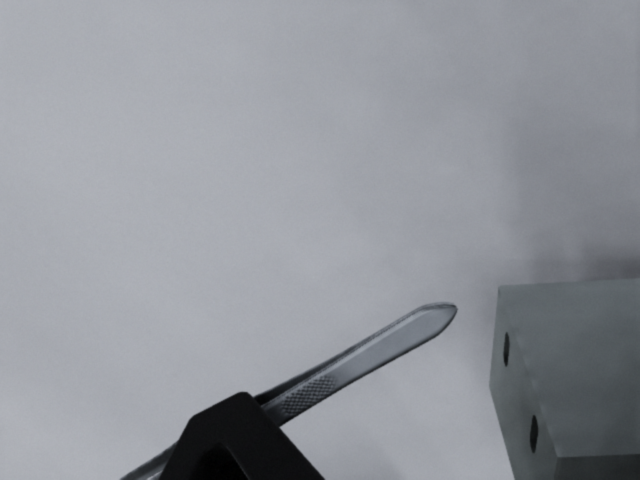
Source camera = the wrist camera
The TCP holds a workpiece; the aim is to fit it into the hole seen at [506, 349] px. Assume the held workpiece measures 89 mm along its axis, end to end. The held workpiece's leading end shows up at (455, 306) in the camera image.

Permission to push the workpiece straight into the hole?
No. Tilt the workpiece's tail end 26° toward the top of the picture and 6° toward the viewer, pivoting on its leading end. Move the workpiece 10 mm toward the bottom of the picture. Then guide it straight in.
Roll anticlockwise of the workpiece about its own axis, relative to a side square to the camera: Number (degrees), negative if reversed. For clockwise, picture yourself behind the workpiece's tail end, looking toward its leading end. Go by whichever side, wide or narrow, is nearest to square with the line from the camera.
-31
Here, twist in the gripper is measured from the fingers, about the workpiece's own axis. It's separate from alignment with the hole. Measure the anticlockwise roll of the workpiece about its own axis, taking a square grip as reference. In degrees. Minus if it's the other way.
10
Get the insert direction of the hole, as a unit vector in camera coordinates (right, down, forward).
[1.00, -0.05, -0.03]
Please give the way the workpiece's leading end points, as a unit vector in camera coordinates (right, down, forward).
[0.86, -0.50, -0.05]
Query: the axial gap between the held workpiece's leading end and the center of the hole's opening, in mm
10 mm
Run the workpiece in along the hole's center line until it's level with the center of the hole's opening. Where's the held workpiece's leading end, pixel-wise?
(502, 303)
